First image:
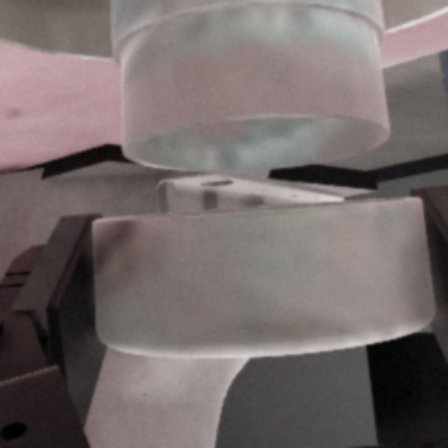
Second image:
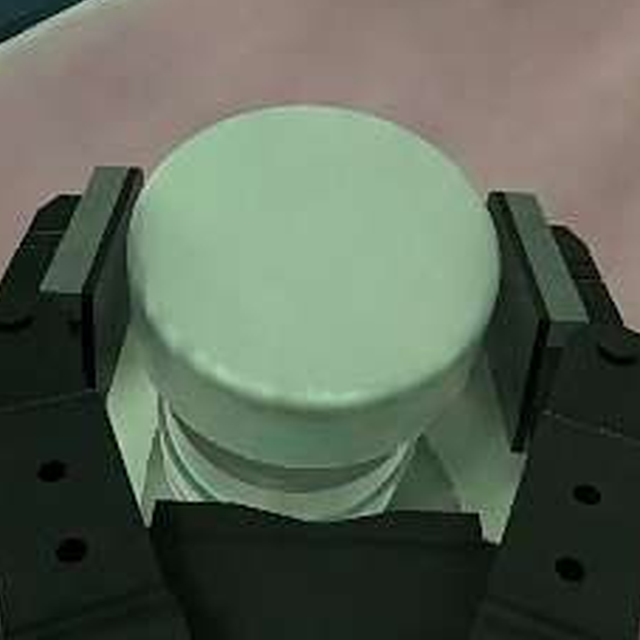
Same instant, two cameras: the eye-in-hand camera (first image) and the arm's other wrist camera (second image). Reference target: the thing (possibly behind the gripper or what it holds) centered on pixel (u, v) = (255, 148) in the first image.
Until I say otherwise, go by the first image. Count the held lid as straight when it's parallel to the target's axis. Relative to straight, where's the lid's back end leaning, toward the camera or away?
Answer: It's leaning away from the camera.
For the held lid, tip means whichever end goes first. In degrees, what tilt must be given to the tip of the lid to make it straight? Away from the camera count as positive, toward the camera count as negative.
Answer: +8°
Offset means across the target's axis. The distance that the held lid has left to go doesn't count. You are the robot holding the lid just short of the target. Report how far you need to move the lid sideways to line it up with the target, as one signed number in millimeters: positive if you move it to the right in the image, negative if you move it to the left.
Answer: +0.8 mm
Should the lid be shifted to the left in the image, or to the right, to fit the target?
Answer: It should be shifted to the right.
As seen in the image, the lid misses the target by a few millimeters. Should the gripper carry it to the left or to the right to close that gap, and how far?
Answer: To the right, 0.8 mm
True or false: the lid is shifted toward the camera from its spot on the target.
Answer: False
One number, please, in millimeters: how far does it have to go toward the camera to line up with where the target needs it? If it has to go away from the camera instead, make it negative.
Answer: +4.2 mm
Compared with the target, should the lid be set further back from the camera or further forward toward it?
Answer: Further forward
